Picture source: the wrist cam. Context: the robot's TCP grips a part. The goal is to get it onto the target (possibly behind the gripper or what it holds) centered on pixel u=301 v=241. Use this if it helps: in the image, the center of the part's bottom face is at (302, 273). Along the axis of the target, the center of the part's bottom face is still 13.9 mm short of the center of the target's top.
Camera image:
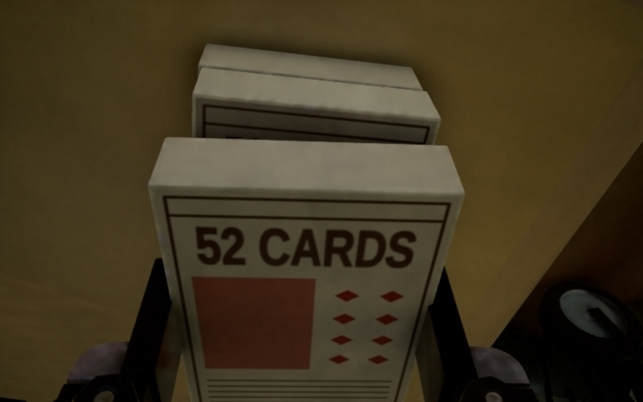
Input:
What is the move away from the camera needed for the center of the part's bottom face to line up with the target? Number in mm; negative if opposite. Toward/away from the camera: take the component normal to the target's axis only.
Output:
0
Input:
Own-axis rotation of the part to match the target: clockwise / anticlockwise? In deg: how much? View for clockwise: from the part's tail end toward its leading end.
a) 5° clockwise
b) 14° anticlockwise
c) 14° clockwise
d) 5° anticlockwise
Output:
a
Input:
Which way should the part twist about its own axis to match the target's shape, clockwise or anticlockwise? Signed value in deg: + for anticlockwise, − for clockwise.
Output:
-5
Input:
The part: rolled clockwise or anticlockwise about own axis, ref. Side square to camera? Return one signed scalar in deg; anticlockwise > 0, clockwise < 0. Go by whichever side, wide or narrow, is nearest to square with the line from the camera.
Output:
-2
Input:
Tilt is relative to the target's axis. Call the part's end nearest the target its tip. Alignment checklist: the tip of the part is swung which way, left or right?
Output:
right
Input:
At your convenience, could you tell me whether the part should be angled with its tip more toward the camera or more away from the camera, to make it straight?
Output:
Away
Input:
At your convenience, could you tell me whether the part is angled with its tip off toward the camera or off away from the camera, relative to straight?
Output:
Toward
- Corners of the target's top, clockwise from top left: (190, 91), (444, 117), (377, 343), (192, 335)
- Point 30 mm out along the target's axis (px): (303, 315)
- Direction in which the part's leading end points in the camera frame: [-0.03, -0.64, 0.77]
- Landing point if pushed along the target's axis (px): (301, 241)
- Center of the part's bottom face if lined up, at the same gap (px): (302, 272)
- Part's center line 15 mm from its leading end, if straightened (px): (303, 312)
